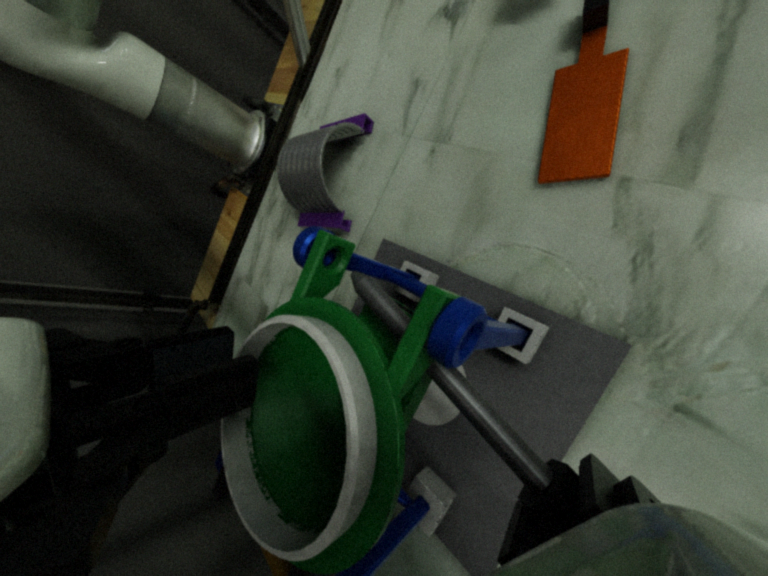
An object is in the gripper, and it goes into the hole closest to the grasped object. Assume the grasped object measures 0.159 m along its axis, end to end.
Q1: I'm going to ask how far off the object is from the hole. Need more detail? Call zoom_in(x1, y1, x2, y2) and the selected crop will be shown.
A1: zoom_in(310, 230, 410, 330)
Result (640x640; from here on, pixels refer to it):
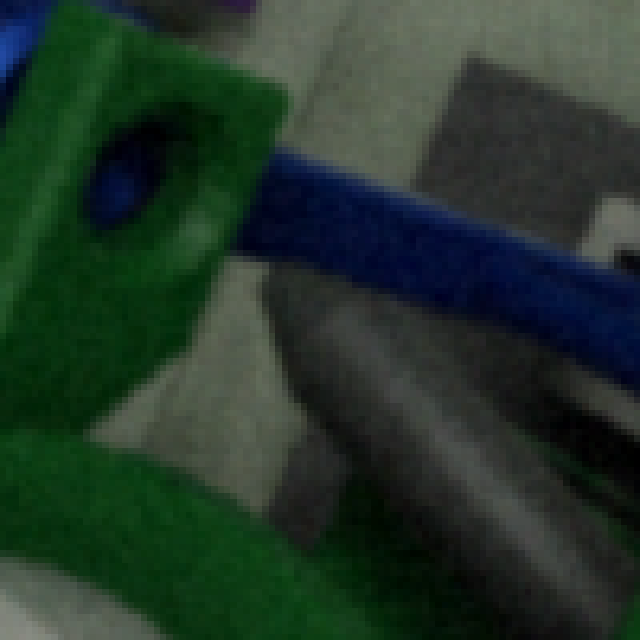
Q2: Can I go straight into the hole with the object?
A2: No. Swing the object's rear end 15° toward the top of the picture and 13° toward the viewer, pivoting on its leading end. Move the object 1 mm toward the top of the picture and 6 mm toward the viewer. Then guide it straight in.
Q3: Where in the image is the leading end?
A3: (276, 275)
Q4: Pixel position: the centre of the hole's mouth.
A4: (160, 195)
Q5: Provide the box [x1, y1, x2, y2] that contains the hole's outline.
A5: [83, 108, 232, 279]
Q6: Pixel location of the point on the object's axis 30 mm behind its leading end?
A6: (493, 515)
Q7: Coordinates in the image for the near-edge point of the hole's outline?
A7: (98, 158)
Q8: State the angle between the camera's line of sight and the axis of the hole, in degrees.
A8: 43°
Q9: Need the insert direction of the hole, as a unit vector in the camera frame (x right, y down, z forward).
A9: [-0.70, -0.41, 0.59]
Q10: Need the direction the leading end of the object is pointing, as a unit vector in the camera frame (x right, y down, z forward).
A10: [-0.64, -0.68, 0.37]
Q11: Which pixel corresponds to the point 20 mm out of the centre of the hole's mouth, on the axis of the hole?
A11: (303, 279)
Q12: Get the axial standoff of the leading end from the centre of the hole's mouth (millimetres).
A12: 12 mm
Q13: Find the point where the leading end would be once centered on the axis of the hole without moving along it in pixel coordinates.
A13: (243, 244)
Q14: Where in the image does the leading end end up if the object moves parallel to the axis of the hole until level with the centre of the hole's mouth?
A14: (193, 226)
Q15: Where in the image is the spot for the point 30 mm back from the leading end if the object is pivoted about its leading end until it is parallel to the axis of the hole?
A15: (518, 420)
